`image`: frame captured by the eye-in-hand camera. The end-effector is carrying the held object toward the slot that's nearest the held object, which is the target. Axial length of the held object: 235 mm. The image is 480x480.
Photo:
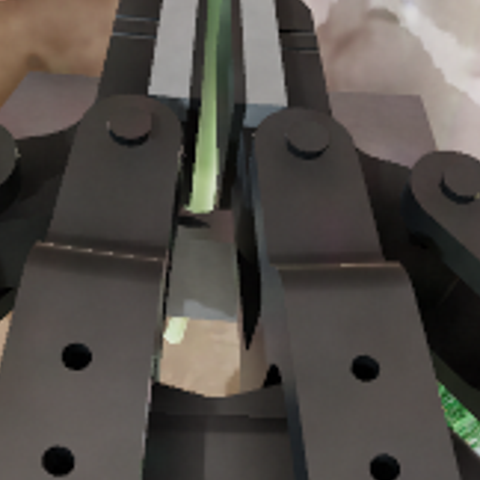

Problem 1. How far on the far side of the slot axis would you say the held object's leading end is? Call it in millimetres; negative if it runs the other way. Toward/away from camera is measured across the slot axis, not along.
0.3

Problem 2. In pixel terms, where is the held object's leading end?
[196, 213]

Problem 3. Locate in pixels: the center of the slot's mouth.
[186, 220]

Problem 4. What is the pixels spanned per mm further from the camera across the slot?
3.0

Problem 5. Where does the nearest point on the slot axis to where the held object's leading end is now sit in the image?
[186, 214]

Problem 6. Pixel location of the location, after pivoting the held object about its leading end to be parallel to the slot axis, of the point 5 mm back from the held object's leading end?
[196, 194]

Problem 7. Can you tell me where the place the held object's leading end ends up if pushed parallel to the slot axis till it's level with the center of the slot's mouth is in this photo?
[196, 219]

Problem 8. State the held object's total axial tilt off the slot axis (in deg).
1°
